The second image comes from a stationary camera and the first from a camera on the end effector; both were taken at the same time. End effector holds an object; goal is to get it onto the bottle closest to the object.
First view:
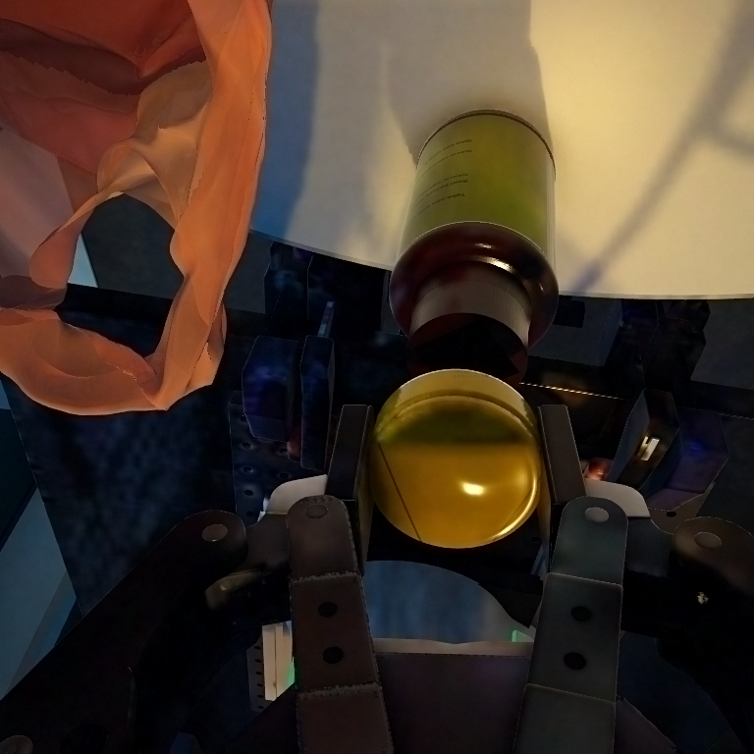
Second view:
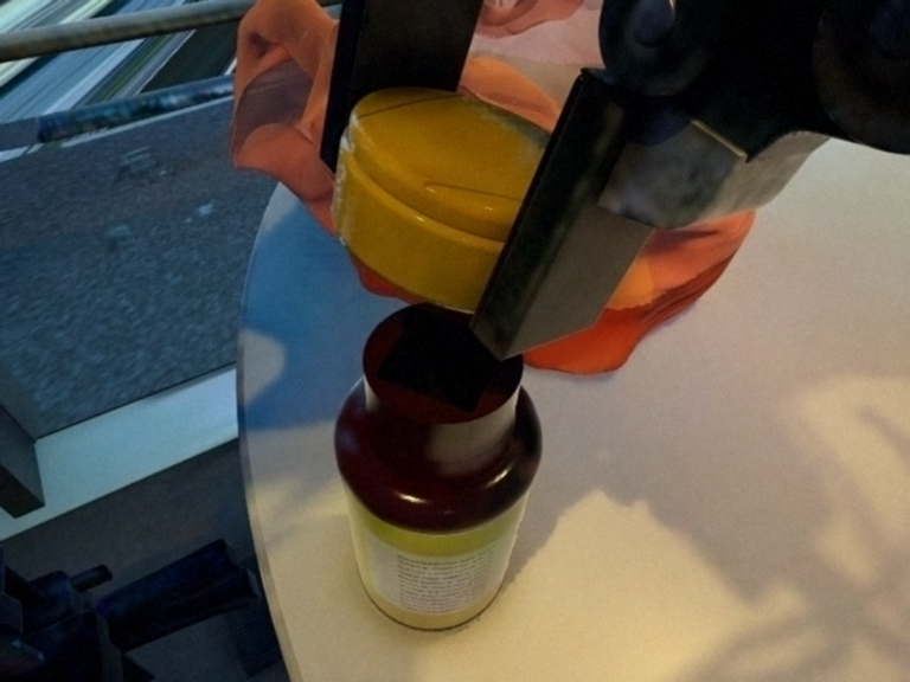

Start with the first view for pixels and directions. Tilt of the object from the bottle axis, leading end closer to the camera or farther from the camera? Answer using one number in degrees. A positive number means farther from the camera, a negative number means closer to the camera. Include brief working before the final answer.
Leading end at [455, 442]
10 mm back along its center line: [455, 466]
If it were straight, that would be at [452, 474]
The difference has a component of 7.7 px closer to the camera
At about 2.81 px/mm, that's 7.7 / 2.81 = 2.7 mm
Its back end leans asin(2.7 / 10) = 16° that way, so its leading end points farther from the camera
So: 16

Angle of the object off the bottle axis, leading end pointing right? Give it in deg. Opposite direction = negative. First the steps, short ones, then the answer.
Leading end at [455, 442]
10 mm back along its center line: [455, 466]
If it were straight, that would be at [452, 474]
The difference has a component of 1.8 px right
At about 4.36 px/mm, that's 1.8 / 4.36 = 0.4 mm
Its back end leans asin(0.4 / 10) = 2° that way, so its leading end points left
So: -2
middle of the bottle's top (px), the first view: [465, 360]
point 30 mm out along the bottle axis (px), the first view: [457, 442]
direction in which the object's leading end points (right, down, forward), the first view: [0.10, -0.46, 0.88]
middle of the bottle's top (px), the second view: [444, 356]
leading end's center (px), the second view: [452, 234]
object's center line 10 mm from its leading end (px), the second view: [471, 180]
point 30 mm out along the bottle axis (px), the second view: [450, 239]
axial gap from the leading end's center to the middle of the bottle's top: 30.7 mm
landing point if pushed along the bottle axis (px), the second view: [445, 354]
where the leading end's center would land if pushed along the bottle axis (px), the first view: [464, 358]

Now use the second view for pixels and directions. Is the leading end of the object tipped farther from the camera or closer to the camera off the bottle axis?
closer

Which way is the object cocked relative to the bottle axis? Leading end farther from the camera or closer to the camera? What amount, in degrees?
7° closer
